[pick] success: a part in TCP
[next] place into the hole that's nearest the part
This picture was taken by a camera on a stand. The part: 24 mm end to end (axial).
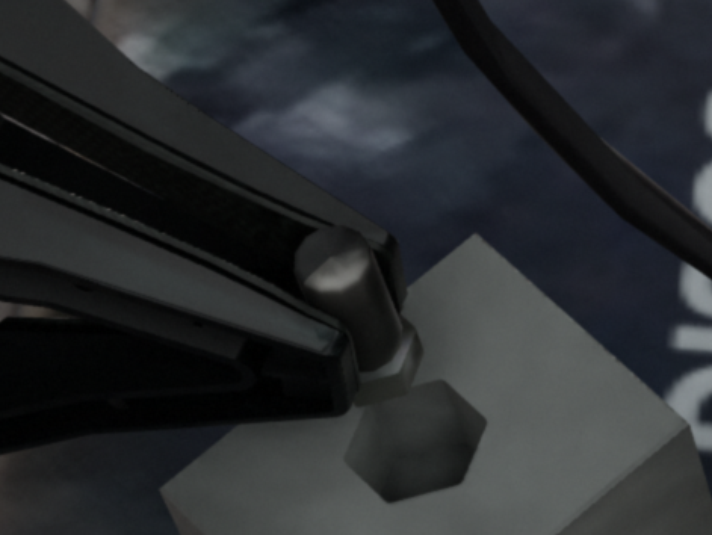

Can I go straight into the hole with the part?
Yes. It's lined up and straight, so push it straight in.
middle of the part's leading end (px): (377, 369)
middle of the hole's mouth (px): (415, 440)
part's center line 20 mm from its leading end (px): (337, 276)
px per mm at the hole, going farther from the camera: 7.1
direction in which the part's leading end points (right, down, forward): [0.24, 0.52, 0.82]
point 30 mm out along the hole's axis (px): (361, 300)
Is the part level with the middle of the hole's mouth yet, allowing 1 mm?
no
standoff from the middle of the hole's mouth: 14.9 mm
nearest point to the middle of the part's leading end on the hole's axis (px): (389, 372)
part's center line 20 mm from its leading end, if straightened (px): (340, 273)
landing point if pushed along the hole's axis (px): (403, 437)
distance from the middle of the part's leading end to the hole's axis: 1.5 mm
